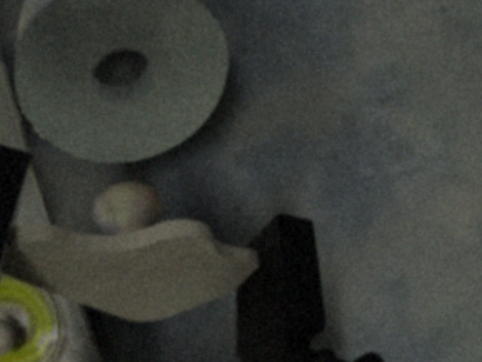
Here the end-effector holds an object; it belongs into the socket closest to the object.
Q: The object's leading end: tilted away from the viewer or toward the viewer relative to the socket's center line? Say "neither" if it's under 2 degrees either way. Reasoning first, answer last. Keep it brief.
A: If it were straight, the object would be seen about 43° from end-on
It's seen about 56° from end-on
Its back end leans 56 - 43 = 13° away from the viewer, so its leading end points toward the viewer
=> toward
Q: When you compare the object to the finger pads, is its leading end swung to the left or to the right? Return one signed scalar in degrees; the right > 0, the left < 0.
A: -12
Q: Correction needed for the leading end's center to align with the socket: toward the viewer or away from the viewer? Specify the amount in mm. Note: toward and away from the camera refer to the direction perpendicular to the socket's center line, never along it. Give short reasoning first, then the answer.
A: Leading end at (125, 193), socket at (123, 77)
Gap along the axis ≈ 34.3 mm
Pushed straight in, it lands at (106, 96)
Its miss has a component of 14.3 px away from the viewer
Scale that way ≈ 3.66 px/mm
Offset = 14.3 / 3.66 = 3.9 mm
=> toward, 3.9 mm
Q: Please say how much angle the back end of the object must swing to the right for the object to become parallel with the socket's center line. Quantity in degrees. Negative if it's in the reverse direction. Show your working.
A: Leading end at (125, 193)
10 mm back along its center line: (131, 240)
If it were straight, that would be at (132, 232)
The difference has a component of 2.6 px to the left
At about 5.93 px/mm, that's 2.6 / 5.93 = 0.4 mm
Its back end leans asin(0.4 / 10) = 2° that way, so its leading end points to the right
=> 2
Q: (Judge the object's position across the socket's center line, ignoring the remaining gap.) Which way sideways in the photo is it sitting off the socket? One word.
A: left
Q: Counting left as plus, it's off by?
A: 4.7 mm
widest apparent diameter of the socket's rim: 65 px
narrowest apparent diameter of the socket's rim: 56 px
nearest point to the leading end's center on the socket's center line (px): (147, 171)
